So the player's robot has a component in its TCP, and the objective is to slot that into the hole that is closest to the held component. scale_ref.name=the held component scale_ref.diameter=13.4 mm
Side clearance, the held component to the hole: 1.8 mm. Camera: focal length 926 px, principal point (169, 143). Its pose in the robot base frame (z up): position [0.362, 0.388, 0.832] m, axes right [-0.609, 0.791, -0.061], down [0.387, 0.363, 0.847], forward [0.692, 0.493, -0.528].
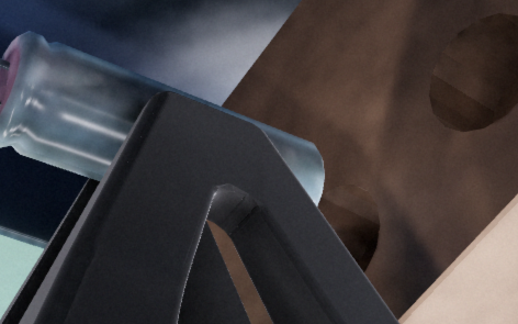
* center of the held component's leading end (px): (295, 191)
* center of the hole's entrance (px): (334, 240)
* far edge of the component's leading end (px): (270, 180)
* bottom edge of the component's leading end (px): (276, 240)
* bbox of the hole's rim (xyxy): [292, 185, 380, 296]
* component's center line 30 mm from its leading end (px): (87, 115)
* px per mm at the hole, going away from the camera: 4.6
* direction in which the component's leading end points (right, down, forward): [0.86, 0.32, 0.40]
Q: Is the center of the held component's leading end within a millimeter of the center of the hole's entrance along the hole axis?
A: no
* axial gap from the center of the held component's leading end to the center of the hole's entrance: 16.6 mm
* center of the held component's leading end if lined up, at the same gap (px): (249, 202)
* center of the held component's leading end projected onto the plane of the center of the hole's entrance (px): (382, 232)
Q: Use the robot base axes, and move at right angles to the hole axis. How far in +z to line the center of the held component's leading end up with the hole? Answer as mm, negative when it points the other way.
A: -1.9
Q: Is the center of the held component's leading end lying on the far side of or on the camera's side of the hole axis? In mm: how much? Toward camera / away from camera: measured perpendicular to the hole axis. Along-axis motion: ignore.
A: camera's side, 8.3 mm
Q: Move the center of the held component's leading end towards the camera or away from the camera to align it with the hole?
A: away
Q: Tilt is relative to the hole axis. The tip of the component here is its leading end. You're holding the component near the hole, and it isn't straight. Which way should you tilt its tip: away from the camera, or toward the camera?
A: away
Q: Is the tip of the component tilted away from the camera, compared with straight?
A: No
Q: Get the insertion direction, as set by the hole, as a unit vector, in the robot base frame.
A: [0.00, 1.00, 0.00]
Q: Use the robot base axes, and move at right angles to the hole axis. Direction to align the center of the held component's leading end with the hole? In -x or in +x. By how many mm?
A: +x, 8.9 mm
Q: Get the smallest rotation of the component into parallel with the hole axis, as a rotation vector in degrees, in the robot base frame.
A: [0, 0, -7]
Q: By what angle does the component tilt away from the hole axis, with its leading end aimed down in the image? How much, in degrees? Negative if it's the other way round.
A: -4
